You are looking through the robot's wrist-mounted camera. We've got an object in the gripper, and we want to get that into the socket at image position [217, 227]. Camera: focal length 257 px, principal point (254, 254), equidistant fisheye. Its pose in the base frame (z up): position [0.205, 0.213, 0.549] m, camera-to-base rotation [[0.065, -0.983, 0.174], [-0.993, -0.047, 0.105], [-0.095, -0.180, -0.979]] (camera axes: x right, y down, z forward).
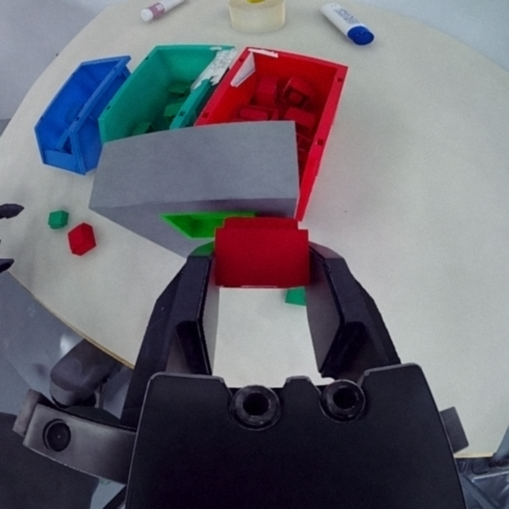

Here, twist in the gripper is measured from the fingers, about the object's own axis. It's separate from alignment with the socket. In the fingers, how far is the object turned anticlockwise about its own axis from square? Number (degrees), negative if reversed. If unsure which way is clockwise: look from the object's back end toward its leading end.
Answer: -1

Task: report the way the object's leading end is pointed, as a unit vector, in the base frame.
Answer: [1.00, 0.06, 0.02]

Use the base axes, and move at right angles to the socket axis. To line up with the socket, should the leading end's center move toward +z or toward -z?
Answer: -z

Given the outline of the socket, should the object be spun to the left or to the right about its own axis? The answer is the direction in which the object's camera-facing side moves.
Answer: Left

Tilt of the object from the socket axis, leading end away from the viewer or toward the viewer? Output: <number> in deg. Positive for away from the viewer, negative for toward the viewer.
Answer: -1

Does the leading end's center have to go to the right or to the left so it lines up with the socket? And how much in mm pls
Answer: 18 mm left

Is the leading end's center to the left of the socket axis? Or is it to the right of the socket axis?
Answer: Right

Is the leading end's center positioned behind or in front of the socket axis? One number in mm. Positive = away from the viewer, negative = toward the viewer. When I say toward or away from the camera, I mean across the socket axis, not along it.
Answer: -16

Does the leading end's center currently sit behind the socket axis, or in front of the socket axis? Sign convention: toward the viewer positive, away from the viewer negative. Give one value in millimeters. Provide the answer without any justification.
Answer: 16

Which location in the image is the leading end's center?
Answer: (259, 226)

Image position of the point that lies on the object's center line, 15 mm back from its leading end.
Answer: (259, 265)

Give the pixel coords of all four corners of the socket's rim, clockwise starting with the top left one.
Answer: (164, 216), (254, 212), (260, 236), (192, 237)

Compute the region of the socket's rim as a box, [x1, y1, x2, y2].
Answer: [164, 212, 260, 237]

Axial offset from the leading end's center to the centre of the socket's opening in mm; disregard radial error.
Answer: 4 mm

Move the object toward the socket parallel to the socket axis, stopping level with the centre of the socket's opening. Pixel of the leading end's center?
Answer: (259, 217)

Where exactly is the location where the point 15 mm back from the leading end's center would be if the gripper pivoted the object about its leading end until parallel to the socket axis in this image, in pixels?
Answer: (259, 265)
